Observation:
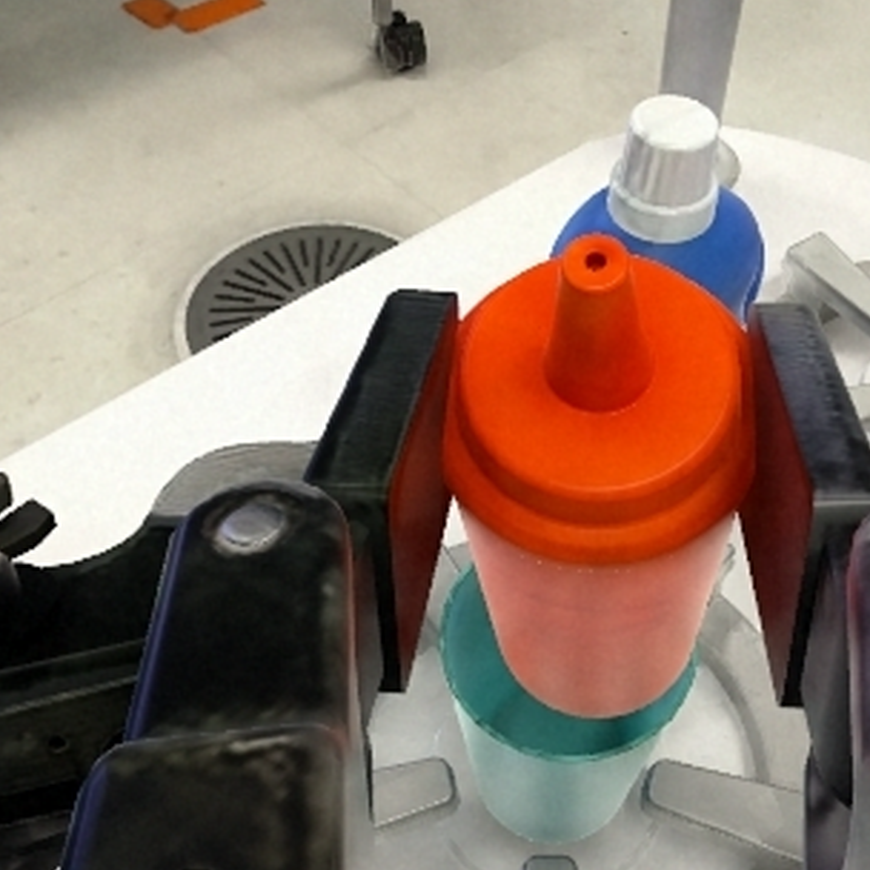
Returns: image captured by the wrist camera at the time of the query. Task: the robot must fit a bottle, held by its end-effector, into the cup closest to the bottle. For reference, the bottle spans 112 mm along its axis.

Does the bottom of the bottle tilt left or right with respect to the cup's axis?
right
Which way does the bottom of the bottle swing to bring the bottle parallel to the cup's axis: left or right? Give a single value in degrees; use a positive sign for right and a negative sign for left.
-2
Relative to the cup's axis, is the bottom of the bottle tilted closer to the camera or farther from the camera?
farther
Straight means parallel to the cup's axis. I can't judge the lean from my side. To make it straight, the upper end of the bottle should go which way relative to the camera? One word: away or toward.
away
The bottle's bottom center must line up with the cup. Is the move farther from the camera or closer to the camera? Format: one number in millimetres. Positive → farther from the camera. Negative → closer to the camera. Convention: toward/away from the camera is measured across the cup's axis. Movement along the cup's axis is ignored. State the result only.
3.9
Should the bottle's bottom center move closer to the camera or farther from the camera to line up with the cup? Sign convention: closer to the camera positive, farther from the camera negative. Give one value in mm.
-3.9
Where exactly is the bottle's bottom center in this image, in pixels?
(596, 615)
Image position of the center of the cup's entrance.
(569, 632)
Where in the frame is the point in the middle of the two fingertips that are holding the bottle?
(596, 372)
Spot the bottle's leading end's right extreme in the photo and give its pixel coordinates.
(696, 629)
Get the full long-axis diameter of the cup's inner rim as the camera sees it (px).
247 px
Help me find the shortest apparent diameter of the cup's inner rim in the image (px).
225 px
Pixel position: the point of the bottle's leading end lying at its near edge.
(583, 718)
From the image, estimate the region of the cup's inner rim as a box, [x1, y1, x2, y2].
[446, 527, 692, 754]
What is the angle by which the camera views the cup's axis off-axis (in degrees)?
27°
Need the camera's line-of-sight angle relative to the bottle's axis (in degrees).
15°
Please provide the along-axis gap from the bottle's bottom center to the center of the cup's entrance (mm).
15.5 mm
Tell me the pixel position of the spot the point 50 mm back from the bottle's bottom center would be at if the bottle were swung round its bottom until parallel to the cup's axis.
(622, 445)
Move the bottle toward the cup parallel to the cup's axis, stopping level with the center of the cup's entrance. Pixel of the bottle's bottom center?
(590, 655)
